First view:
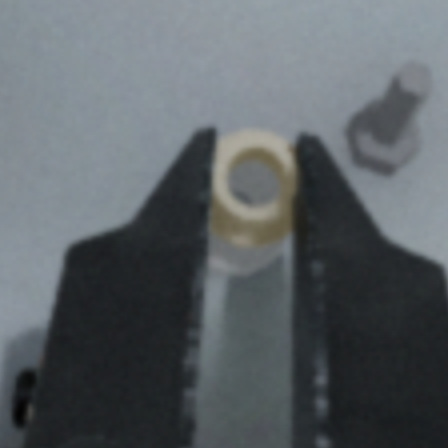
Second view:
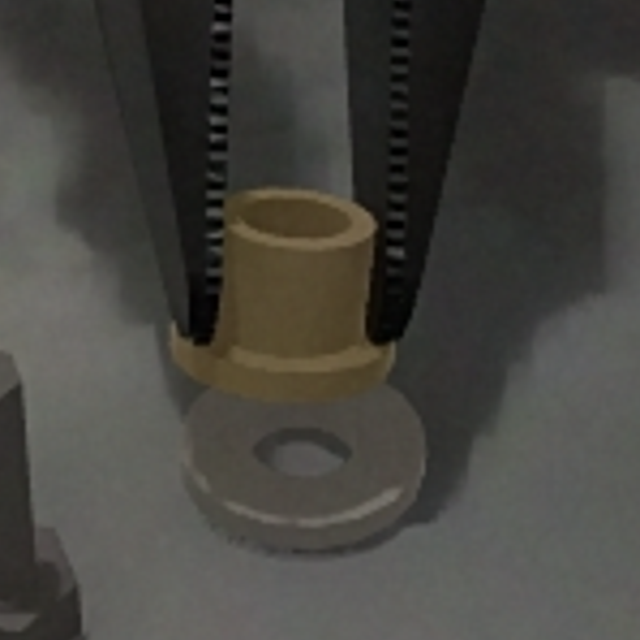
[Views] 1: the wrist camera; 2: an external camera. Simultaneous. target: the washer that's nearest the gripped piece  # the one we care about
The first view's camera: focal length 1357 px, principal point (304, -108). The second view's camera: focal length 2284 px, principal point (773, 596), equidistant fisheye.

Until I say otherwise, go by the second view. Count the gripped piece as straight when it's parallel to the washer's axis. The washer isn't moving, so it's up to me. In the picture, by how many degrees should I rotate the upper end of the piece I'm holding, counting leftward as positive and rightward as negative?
3°
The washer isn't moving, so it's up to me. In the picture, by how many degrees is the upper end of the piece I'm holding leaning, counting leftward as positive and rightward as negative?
-3°
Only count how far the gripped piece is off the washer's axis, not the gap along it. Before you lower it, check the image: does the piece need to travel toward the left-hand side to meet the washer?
No
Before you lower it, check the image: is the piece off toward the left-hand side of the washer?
Yes
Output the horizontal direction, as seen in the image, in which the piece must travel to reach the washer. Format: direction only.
right
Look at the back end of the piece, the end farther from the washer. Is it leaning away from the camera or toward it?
Away
